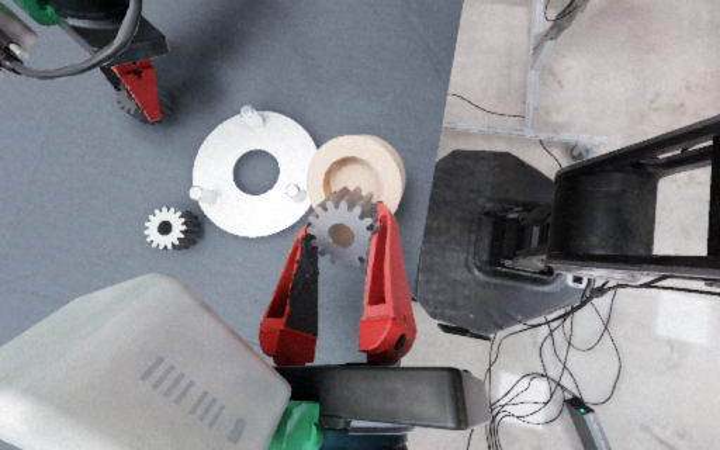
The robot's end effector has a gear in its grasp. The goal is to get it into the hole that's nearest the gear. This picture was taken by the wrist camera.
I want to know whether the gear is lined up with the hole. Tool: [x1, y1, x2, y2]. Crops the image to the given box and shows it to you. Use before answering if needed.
[260, 120, 450, 310]
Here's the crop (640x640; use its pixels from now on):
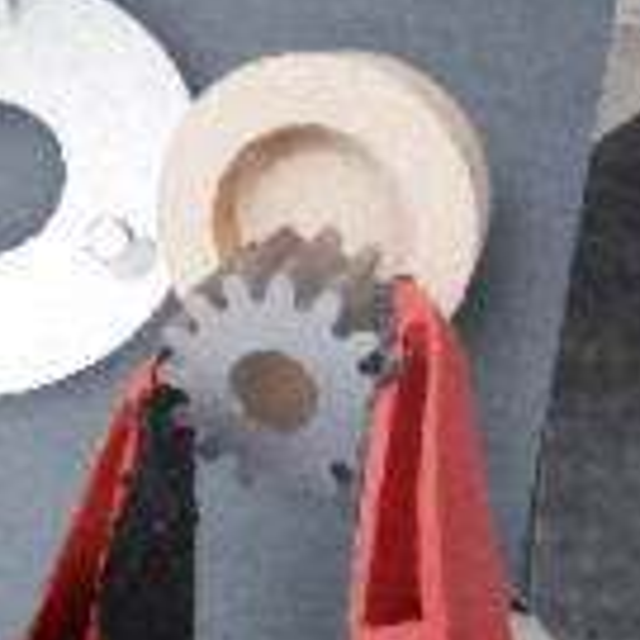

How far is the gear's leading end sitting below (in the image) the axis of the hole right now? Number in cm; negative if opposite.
+1.36

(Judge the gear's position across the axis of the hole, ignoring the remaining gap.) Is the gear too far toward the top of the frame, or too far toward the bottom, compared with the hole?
Too far toward the bottom

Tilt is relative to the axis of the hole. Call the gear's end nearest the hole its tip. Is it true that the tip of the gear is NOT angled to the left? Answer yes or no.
yes

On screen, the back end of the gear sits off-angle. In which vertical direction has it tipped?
Down
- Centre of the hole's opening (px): (308, 230)
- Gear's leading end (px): (322, 330)
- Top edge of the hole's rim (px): (307, 122)
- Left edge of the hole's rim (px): (210, 225)
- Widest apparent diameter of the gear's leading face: 225 px
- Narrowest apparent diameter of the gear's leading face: 193 px
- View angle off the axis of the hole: 20°
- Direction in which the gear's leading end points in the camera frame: [0.30, -0.42, 0.86]

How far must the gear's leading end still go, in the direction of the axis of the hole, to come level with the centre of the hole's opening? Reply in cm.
Hard to tell from this far: about 0.80 to 2.70 cm. A closer look would settle it.
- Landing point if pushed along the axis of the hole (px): (351, 295)
